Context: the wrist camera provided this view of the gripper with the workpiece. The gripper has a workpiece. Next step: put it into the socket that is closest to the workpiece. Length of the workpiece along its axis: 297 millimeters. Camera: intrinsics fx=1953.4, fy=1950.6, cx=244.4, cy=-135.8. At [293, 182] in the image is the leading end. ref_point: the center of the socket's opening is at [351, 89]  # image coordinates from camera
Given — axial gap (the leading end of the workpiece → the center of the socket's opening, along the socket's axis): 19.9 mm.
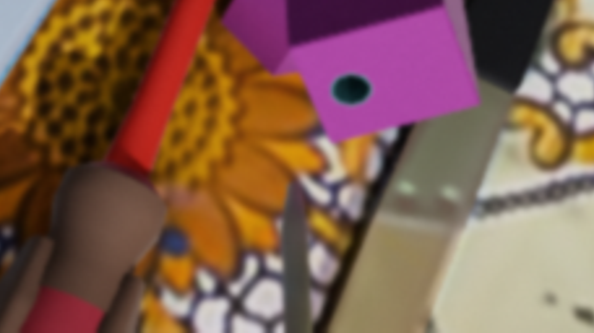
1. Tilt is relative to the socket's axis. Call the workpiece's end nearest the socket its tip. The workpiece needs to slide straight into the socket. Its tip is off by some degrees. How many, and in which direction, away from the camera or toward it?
10 degrees, away from the camera.
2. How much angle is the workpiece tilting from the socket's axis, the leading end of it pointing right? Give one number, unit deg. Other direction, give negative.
1
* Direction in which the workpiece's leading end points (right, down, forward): [0.00, -0.42, 0.91]
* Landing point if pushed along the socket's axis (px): [288, 92]
